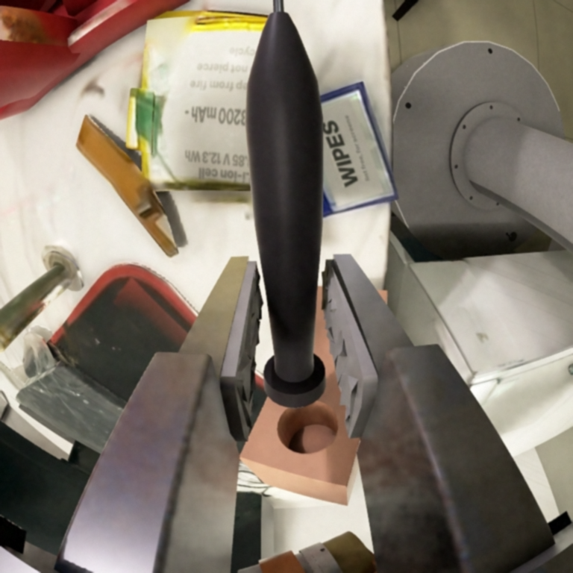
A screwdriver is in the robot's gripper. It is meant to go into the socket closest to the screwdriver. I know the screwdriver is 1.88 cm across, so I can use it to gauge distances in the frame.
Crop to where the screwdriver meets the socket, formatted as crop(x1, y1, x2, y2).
crop(80, 170, 420, 510)
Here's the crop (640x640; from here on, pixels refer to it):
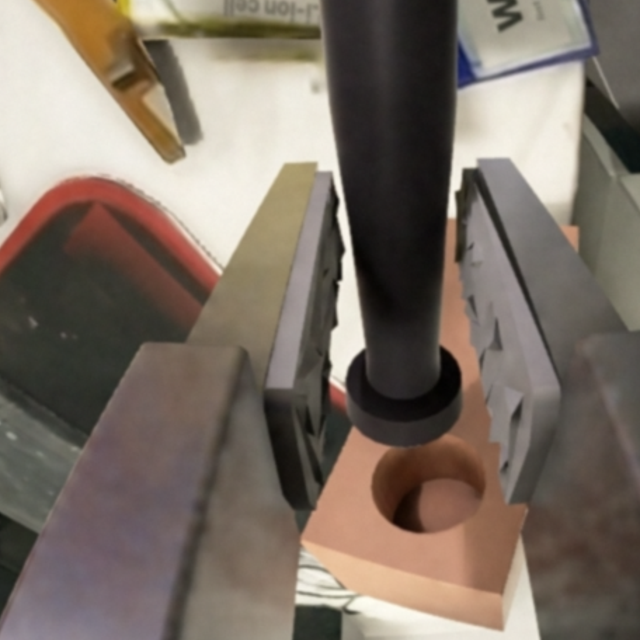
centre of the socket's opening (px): (428, 480)
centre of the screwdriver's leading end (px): (404, 408)
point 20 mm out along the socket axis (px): (413, 433)
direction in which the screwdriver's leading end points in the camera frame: [0.04, 0.85, 0.53]
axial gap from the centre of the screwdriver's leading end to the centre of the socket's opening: 27.8 mm
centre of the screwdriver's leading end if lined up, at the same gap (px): (405, 409)

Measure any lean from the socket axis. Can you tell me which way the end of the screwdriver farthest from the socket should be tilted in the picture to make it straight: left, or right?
Left

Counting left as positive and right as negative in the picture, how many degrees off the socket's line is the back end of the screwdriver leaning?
-9°

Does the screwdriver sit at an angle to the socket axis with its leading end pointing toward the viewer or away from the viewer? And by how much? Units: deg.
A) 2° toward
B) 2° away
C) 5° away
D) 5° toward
A

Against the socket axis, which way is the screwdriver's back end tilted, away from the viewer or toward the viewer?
away

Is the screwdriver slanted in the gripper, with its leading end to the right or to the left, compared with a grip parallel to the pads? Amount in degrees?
1° right

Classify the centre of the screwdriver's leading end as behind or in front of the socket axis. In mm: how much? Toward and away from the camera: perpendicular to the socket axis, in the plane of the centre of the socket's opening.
0.3 mm behind

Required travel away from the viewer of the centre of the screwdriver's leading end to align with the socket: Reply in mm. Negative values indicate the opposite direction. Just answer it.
-0.3
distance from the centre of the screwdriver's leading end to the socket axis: 0.3 mm
